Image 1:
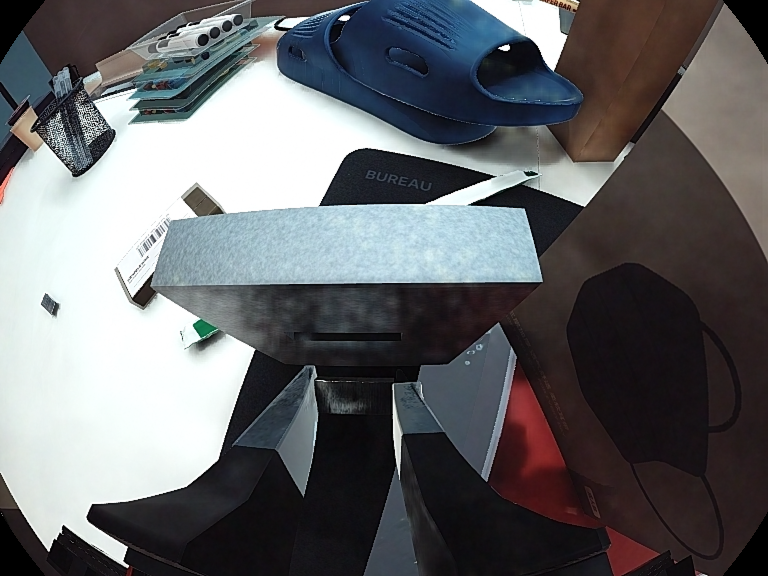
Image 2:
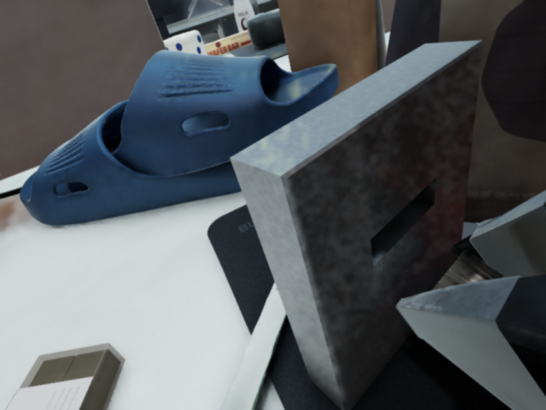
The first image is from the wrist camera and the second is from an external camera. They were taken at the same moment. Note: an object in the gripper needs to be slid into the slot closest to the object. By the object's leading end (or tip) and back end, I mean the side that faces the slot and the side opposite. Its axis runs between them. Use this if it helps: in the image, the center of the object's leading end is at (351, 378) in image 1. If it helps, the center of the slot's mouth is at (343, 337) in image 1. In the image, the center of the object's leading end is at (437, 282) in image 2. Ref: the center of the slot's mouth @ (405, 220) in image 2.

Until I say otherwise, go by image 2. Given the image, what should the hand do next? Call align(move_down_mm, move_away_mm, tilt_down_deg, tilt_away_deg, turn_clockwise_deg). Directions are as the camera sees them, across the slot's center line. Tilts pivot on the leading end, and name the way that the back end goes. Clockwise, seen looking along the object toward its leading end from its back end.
align(-13.9, -15.9, -13, -15, 1)
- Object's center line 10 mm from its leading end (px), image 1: (352, 405)
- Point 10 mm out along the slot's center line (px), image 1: (342, 370)
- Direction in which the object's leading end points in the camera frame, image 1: [-0.01, -1.00, 0.05]
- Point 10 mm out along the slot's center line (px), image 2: (439, 232)
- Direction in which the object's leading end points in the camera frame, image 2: [-0.68, -0.55, 0.49]
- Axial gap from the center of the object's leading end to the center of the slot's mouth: 10 mm
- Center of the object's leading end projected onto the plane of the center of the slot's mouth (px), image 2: (407, 268)
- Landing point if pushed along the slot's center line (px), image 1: (352, 350)
